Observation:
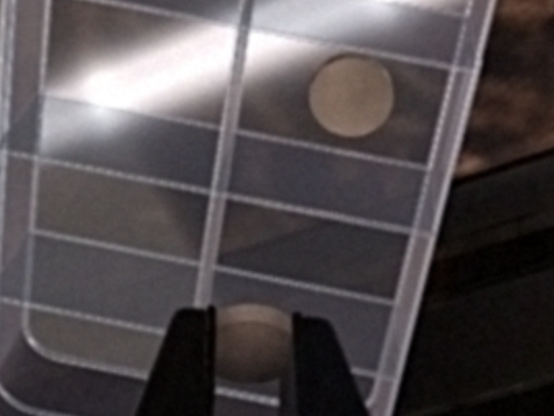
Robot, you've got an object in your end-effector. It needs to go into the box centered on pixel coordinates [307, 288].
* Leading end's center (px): (249, 328)
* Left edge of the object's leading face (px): (199, 324)
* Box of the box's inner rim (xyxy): [194, 195, 430, 376]
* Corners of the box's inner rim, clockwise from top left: (215, 195), (430, 237), (395, 376), (194, 336)
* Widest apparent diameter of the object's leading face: 100 px
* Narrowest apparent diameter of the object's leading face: 63 px
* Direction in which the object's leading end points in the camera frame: [0.00, -0.69, 0.72]
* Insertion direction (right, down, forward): [0.12, -0.45, 0.88]
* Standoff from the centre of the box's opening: 25.9 mm
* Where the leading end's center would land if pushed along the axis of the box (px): (275, 220)
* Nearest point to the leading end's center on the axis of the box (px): (288, 403)

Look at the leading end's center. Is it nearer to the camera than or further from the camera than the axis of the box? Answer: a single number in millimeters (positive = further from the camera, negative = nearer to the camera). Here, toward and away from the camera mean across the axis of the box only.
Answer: -9.9

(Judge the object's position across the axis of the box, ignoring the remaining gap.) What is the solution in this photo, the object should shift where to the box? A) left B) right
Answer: B

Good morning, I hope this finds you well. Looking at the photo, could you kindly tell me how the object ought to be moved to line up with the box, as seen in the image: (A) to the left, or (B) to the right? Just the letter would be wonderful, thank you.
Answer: B

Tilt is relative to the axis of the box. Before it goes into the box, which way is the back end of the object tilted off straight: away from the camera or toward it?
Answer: The back end is tilted 15° away from the camera.

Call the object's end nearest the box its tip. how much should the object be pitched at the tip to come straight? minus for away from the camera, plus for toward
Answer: -15°

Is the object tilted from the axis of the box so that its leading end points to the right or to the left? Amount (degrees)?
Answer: Left, 10 degrees

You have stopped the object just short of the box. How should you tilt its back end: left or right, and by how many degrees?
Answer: Left, 10°
